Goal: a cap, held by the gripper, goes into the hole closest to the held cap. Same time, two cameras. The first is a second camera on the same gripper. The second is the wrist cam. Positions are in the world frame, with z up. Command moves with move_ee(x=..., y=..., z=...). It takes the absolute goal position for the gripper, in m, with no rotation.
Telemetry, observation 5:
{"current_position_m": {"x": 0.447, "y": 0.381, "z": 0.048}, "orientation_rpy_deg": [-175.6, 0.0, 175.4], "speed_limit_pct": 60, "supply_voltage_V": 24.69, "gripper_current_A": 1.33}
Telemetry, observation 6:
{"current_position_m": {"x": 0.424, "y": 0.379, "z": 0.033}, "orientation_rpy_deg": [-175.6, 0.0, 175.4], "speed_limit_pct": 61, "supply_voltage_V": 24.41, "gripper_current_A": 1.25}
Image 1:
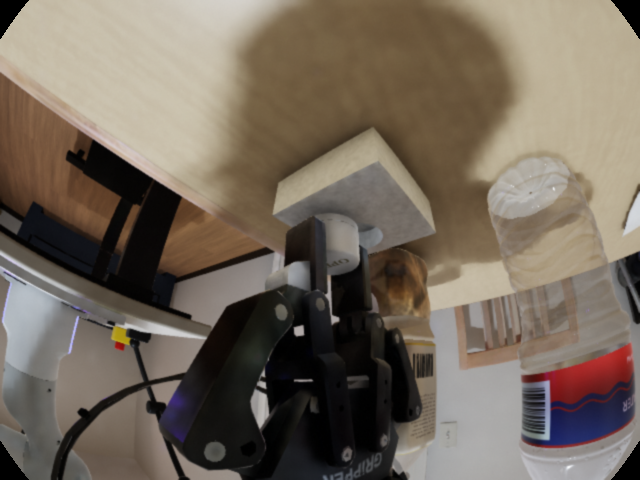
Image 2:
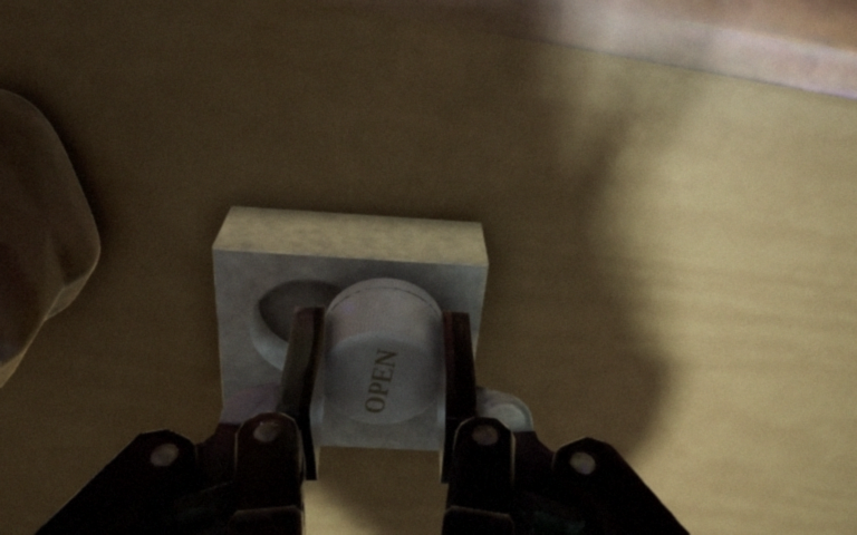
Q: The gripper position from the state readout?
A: {"x": 0.424, "y": 0.379, "z": 0.033}
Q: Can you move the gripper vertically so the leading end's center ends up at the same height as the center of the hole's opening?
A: move_ee(x=0.424, y=0.379, z=0.030)
